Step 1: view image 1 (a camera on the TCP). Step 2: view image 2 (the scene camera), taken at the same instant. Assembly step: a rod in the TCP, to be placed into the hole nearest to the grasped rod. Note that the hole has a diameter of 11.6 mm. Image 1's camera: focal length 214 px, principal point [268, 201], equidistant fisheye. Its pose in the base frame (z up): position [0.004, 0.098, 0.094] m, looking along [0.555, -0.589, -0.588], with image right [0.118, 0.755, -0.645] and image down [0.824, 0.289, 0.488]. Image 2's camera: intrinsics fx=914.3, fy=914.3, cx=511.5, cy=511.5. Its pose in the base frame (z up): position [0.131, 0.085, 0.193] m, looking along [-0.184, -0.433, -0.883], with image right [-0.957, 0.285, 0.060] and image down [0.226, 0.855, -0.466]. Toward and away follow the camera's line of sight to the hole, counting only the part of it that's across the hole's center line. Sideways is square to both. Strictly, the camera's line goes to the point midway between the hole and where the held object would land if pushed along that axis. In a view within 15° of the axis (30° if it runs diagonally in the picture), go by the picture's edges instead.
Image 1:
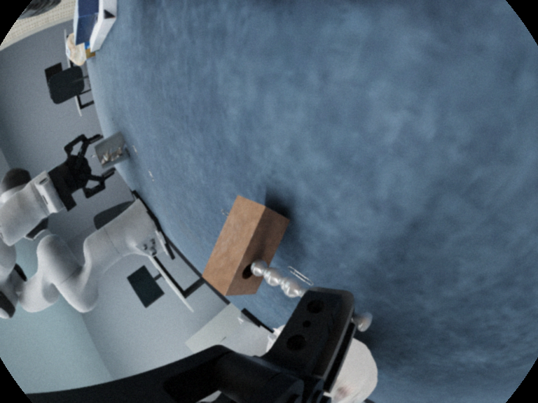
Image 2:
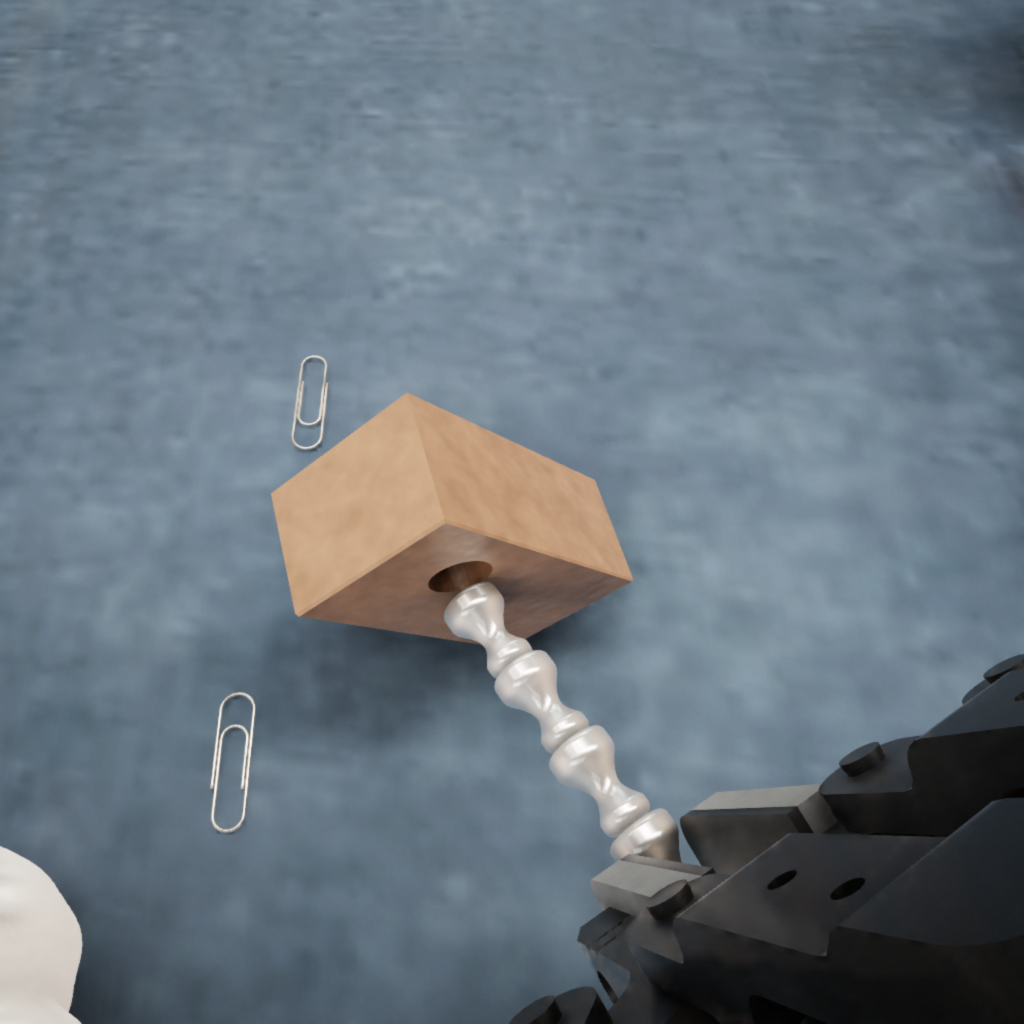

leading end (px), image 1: [257, 266]
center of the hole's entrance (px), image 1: [248, 271]
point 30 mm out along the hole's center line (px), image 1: [285, 295]
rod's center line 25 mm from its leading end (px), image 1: [282, 280]
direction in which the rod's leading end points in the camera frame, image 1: [-0.60, -0.09, 0.79]
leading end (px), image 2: [467, 600]
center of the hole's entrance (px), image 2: [460, 577]
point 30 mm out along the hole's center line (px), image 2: [509, 742]
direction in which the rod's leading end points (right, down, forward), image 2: [-0.56, -0.69, 0.47]
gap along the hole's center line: 2.3 mm
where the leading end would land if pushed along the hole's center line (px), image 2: [464, 589]
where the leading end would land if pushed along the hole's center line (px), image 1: [254, 265]
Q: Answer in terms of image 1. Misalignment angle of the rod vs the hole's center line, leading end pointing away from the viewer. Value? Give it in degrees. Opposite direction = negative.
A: 18
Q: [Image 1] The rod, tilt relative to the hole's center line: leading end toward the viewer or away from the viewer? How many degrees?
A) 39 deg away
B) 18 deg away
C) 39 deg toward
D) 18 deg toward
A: B
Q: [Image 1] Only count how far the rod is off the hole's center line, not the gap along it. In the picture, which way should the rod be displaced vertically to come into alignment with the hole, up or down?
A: Down
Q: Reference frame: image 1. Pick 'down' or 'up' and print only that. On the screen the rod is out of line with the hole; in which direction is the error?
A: up
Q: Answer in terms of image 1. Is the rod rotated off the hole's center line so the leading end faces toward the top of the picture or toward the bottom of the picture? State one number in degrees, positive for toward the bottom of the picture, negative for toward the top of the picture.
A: 1
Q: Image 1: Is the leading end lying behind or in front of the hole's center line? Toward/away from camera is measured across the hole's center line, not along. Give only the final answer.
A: behind
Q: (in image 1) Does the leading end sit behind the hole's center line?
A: yes
